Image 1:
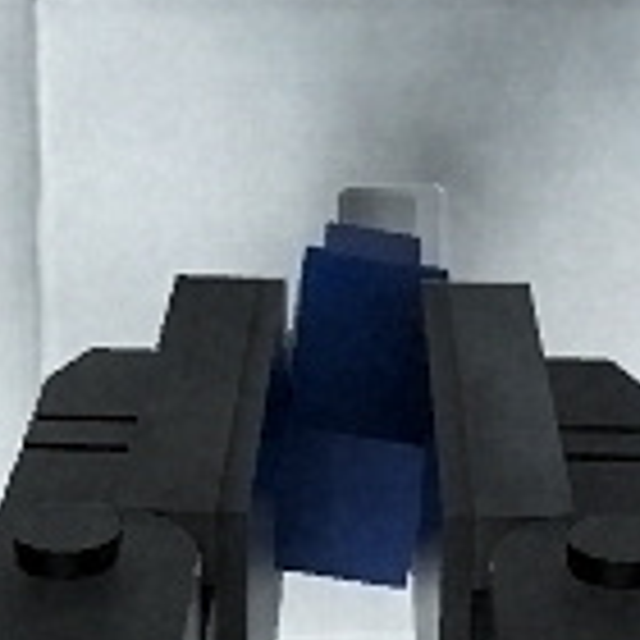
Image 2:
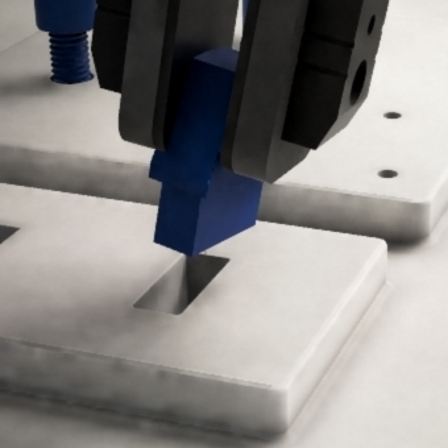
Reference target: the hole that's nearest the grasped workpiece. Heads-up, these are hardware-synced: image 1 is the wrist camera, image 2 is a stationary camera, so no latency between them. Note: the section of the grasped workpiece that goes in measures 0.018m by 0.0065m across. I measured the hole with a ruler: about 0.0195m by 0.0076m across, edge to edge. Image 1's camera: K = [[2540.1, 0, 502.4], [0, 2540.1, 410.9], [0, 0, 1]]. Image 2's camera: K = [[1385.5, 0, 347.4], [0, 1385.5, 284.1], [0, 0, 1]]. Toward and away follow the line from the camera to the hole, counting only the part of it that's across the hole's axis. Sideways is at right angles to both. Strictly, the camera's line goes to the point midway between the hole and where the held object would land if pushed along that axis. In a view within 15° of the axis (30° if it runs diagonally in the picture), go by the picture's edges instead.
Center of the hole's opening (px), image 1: (390, 319)
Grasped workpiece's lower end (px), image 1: (351, 350)
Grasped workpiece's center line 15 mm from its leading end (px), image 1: (349, 435)
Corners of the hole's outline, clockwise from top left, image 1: (339, 188), (443, 186), (439, 444), (337, 448)
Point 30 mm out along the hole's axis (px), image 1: (467, 443)
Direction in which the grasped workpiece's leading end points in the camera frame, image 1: [-0.04, -0.39, 0.92]
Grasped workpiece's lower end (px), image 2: (206, 232)
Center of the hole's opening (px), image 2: (182, 281)
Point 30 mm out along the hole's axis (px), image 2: (174, 88)
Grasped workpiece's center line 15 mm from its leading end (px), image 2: (222, 135)
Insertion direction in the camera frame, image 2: [-0.01, 0.89, 0.45]
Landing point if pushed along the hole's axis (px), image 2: (207, 286)
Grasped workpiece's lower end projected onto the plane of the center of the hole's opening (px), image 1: (334, 318)
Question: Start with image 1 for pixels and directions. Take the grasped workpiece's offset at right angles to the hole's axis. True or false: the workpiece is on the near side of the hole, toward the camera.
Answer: True
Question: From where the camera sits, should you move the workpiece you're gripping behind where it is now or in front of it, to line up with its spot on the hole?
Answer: Behind
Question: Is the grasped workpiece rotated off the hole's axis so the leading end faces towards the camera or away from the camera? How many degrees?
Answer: 1° towards
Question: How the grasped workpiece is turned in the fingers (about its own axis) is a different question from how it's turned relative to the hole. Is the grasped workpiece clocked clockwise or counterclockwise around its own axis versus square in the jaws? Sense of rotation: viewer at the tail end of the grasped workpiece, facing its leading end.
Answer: Clockwise
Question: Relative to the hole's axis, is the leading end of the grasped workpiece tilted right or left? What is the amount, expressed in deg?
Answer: 11° right
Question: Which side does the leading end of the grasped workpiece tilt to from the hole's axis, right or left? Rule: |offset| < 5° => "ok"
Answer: Right
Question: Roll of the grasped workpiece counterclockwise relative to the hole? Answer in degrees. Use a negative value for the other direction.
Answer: -9
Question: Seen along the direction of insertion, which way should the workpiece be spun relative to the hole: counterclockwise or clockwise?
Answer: It should be spun counterclockwise.
